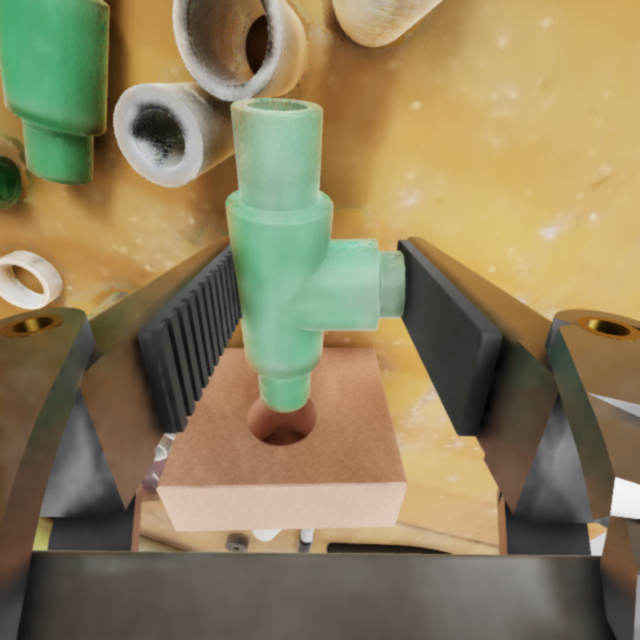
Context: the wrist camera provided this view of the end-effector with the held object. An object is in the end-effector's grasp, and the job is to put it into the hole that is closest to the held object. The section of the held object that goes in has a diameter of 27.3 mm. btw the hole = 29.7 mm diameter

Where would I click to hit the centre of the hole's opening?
(282, 415)
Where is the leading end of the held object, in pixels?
(285, 392)
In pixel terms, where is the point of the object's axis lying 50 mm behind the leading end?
(280, 292)
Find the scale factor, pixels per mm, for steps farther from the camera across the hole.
1.9
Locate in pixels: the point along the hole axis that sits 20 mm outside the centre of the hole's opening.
(280, 382)
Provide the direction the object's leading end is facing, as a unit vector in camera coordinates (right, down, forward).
[-0.04, 0.76, 0.65]
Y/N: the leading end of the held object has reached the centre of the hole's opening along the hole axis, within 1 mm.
no
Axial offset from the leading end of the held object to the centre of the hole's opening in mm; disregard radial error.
14.1 mm
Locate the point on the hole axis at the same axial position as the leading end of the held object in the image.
(281, 392)
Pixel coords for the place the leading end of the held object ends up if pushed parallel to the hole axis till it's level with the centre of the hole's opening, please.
(286, 415)
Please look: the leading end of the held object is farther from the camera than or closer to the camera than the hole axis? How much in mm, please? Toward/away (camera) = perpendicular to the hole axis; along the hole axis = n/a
closer, 0.3 mm
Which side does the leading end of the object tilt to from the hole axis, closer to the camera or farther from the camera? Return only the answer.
farther
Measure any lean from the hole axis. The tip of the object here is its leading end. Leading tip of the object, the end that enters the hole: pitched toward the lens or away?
Away
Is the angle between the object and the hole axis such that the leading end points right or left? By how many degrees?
0°
